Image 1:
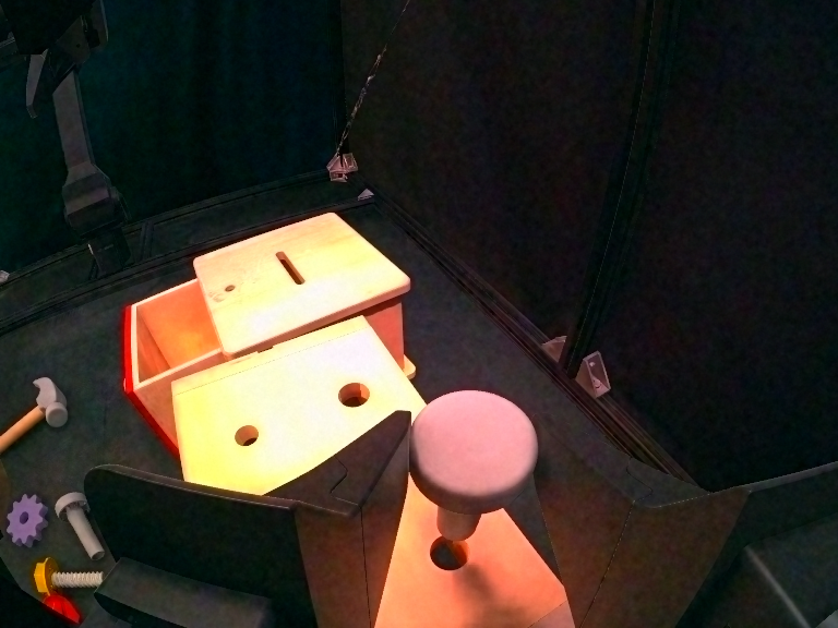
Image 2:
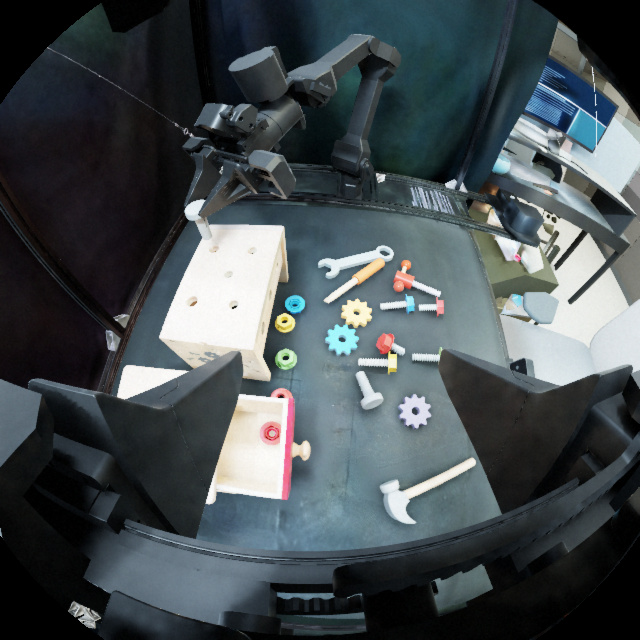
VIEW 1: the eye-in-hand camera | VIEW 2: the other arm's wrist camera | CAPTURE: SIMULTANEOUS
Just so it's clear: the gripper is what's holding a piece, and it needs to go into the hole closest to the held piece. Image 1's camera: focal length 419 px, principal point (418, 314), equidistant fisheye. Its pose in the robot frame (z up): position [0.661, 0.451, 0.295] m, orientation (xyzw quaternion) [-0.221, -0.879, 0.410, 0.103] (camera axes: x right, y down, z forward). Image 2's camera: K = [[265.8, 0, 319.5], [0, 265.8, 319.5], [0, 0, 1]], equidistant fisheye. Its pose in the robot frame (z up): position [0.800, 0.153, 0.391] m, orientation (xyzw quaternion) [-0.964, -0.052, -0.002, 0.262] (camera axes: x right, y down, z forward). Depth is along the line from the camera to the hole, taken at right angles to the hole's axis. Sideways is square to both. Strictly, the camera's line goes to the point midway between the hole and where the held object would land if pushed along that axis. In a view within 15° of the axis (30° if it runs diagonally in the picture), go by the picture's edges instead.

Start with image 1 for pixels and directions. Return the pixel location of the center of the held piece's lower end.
(456, 523)

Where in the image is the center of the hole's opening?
(449, 552)

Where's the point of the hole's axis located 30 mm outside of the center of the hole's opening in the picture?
(455, 526)

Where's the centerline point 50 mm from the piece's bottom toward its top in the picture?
(472, 448)

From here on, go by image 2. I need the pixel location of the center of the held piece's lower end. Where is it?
(207, 237)

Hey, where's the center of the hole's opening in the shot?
(214, 248)

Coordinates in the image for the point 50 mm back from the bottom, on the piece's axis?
(197, 209)

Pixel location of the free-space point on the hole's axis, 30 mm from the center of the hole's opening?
(208, 233)

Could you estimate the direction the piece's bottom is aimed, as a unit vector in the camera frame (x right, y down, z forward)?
[-0.01, 0.50, 0.87]

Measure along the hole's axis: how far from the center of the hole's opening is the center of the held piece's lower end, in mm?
26 mm

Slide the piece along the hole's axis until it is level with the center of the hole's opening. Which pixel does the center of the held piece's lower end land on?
(212, 249)

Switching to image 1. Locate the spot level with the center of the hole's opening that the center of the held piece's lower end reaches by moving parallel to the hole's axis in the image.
(451, 545)

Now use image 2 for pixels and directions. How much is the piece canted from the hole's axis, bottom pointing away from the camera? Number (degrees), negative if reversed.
0.0

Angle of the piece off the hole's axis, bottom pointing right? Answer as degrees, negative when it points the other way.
1.2

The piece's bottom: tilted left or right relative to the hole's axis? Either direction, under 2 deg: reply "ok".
ok

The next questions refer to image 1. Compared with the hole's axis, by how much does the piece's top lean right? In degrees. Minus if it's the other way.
0.3
